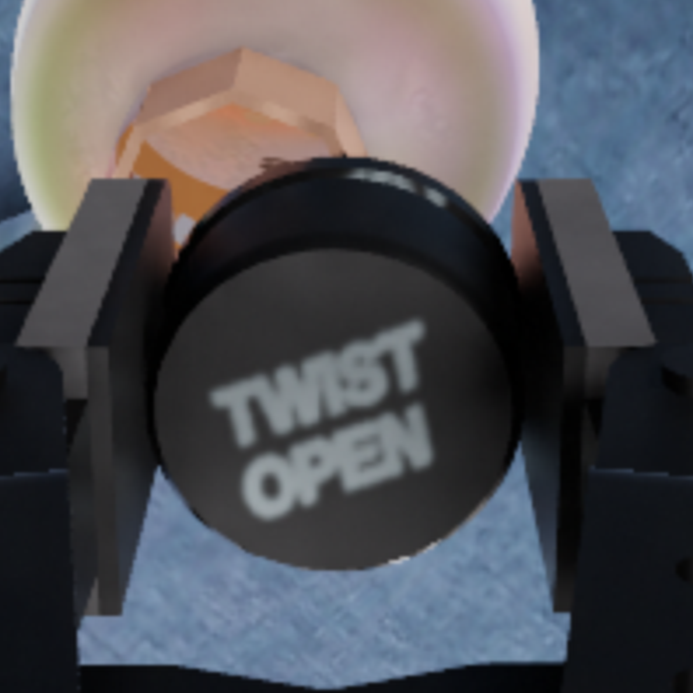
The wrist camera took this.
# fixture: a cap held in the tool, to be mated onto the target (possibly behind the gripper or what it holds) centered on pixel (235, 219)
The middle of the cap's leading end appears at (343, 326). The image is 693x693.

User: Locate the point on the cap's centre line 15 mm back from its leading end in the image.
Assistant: (340, 404)
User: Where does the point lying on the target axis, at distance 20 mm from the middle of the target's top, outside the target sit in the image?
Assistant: (218, 307)
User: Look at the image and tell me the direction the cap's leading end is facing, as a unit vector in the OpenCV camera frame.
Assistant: [-0.02, -0.30, 0.95]
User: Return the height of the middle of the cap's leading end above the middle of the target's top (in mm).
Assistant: 16 mm
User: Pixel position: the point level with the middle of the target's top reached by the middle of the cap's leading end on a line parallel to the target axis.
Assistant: (346, 253)
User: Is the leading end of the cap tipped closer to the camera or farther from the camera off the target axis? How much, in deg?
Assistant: farther, 1°
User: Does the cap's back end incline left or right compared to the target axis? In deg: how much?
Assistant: 0°
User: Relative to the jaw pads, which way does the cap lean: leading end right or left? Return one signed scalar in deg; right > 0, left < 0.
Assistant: 0
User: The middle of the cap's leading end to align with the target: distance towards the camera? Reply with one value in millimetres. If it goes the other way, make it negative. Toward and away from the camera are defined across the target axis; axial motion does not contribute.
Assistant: 2
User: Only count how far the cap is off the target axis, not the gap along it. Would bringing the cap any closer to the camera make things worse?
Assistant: No
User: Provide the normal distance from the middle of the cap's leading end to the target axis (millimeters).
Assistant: 11 mm
